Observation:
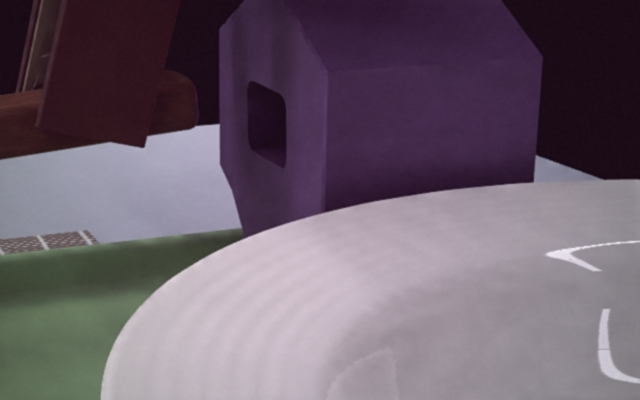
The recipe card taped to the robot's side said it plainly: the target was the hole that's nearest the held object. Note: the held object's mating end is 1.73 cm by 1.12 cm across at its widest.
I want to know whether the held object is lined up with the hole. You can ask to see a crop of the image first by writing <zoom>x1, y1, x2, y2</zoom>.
<zoom>0, 0, 390, 390</zoom>
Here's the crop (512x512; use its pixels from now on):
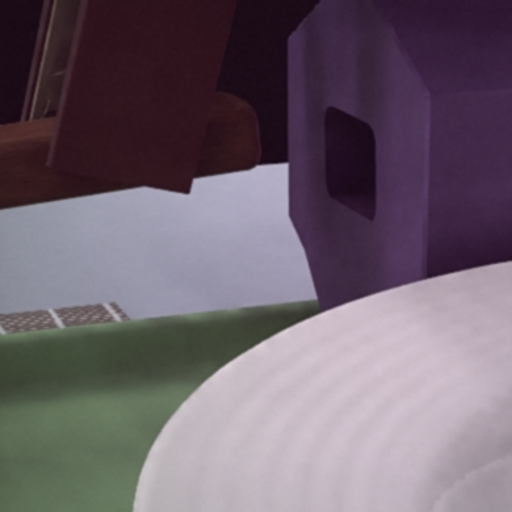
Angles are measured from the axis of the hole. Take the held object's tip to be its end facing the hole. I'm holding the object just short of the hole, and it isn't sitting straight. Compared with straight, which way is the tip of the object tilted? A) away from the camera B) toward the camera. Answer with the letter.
B
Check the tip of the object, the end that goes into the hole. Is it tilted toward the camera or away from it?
Toward the camera
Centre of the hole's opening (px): [349, 162]
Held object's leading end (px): [252, 127]
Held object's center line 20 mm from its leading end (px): [142, 145]
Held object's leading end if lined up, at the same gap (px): [270, 169]
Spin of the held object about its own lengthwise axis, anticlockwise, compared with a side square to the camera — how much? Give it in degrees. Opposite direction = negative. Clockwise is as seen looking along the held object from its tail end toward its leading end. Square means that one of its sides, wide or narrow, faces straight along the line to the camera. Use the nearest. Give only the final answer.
-15.4
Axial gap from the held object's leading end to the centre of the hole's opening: 14.9 mm
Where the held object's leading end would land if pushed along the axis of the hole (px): [330, 121]
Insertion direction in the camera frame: [0.90, -0.11, 0.42]
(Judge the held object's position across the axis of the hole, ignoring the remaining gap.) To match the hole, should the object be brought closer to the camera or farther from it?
Closer
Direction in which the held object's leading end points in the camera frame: [0.91, -0.18, 0.37]
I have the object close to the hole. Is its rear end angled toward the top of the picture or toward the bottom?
Bottom
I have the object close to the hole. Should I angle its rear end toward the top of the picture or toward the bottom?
Top
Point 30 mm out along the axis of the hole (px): [186, 176]
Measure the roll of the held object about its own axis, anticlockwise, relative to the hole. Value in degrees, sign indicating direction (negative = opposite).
-1.0
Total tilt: 5.3°
